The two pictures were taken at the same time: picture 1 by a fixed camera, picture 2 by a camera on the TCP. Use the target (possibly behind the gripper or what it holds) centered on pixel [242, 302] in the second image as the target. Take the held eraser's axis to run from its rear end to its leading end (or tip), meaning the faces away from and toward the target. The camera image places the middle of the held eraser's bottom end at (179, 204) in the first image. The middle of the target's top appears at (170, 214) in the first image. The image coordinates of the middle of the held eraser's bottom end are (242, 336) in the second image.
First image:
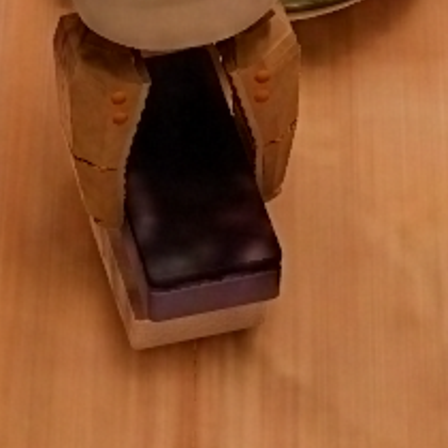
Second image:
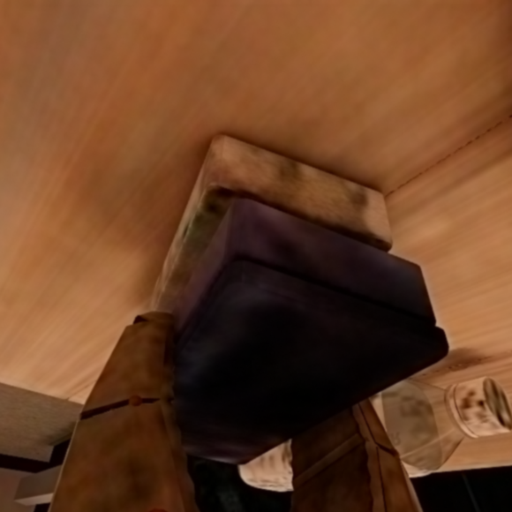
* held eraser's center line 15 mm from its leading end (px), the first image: (179, 182)
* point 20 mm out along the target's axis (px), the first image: (172, 188)
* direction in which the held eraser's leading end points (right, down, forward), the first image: [-0.02, 0.62, 0.78]
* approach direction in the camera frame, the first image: [-0.07, 0.57, 0.82]
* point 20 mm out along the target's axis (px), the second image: (239, 348)
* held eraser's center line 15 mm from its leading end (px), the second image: (239, 372)
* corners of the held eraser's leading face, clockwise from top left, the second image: (237, 190), (424, 263), (244, 406), (134, 379)
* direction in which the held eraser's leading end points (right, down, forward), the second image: [0.08, -0.78, 0.63]
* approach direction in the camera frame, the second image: [0.07, -0.82, 0.56]
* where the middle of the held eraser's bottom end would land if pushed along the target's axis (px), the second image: (243, 308)
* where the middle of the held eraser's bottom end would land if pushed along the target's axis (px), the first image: (177, 221)
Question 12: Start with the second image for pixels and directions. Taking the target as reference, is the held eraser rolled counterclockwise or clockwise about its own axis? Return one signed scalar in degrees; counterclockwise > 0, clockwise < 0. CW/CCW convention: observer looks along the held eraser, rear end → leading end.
-2
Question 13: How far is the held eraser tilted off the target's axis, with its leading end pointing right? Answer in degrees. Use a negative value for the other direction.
+1
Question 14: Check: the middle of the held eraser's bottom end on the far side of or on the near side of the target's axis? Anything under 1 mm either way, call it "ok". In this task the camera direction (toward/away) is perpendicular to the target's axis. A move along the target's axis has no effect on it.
far side
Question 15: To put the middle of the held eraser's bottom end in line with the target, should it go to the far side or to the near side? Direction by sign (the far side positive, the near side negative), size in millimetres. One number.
-4.7
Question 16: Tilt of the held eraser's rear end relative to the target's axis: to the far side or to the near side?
near side
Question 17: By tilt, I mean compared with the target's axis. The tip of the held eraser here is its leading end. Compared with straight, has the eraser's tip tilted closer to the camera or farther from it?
Farther from the camera.
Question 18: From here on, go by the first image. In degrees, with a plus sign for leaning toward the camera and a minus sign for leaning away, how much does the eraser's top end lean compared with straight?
-3°
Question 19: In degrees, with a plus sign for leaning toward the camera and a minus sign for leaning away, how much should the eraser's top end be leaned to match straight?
+3°
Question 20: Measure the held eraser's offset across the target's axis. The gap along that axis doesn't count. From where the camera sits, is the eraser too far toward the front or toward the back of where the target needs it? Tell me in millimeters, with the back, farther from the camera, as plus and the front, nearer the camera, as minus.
-3.1 mm
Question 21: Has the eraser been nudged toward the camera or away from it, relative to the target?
Toward it
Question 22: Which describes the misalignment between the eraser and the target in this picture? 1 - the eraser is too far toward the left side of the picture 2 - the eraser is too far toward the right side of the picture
2
